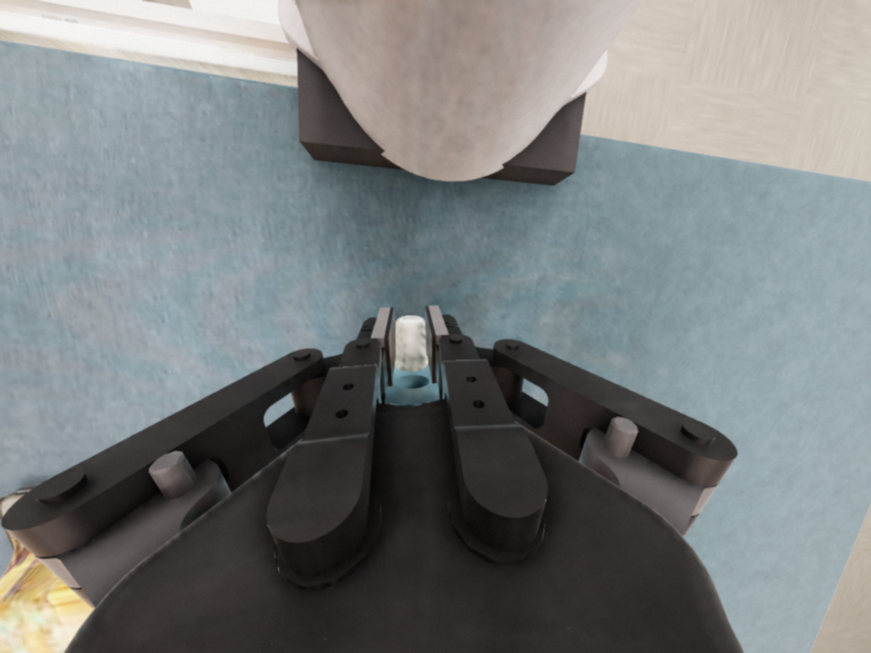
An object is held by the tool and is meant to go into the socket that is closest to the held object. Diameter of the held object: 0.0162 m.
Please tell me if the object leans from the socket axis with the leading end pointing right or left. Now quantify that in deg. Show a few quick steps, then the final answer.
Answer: Leading end at [411, 363]
20 mm back along its center line: [410, 325]
If it were straight, that would be at [410, 323]
The difference has a component of 0.2 px left
At about 2.13 px/mm, that's 0.2 / 2.13 = 0.1 mm
Its rear end leans asin(0.1 / 20) = 0° that way
Final answer: 0 degrees
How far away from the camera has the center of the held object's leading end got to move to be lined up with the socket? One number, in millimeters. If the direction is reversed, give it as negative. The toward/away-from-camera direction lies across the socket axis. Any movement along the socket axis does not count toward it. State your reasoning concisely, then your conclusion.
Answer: Leading end at [411, 363], socket at [411, 381]
Gap along the axis ≈ 9.0 mm
Pushed straight in, it lands at [411, 381]
Its miss has a component of 0.2 px farther from the camera
Scale that way ≈ 0.77 px/mm
Offset = 0.2 / 0.77 = 0.3 mm
Final answer: -0.3
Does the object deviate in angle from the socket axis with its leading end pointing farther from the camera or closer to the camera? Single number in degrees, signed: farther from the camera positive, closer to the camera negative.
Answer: 9
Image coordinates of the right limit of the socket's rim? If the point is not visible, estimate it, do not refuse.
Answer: [429, 380]
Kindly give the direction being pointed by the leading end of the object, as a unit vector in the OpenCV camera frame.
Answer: [-0.01, 0.94, 0.33]
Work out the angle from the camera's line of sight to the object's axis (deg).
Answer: 63 degrees
